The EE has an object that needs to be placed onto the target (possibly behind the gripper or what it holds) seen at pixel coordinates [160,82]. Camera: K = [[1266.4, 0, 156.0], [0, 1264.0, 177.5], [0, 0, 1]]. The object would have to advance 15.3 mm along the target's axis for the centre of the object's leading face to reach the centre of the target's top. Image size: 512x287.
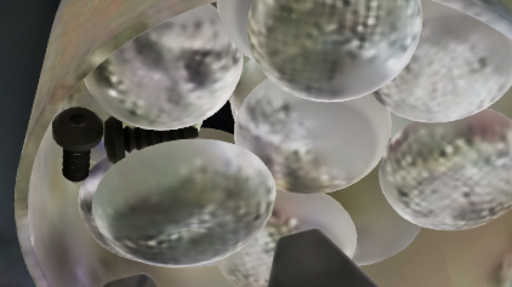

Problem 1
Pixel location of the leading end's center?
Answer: (183, 193)

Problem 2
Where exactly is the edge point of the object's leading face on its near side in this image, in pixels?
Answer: (187, 136)

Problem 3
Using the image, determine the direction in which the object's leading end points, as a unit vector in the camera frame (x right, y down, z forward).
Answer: [-0.10, -0.80, 0.59]

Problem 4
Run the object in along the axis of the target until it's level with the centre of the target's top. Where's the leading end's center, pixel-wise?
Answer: (182, 87)

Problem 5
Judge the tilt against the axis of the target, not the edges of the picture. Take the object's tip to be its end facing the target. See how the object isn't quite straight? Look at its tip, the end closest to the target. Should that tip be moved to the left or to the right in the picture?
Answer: Right

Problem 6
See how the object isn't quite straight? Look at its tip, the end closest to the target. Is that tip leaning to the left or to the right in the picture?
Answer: Left

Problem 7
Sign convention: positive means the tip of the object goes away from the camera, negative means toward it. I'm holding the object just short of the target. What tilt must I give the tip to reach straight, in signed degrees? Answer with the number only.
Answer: 13

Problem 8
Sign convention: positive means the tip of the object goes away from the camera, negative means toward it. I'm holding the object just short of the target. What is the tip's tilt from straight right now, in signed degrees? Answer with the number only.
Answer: -13

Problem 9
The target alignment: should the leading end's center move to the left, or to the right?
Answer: left

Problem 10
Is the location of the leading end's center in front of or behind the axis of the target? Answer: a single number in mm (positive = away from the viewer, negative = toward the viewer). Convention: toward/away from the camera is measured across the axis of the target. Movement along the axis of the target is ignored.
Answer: 1
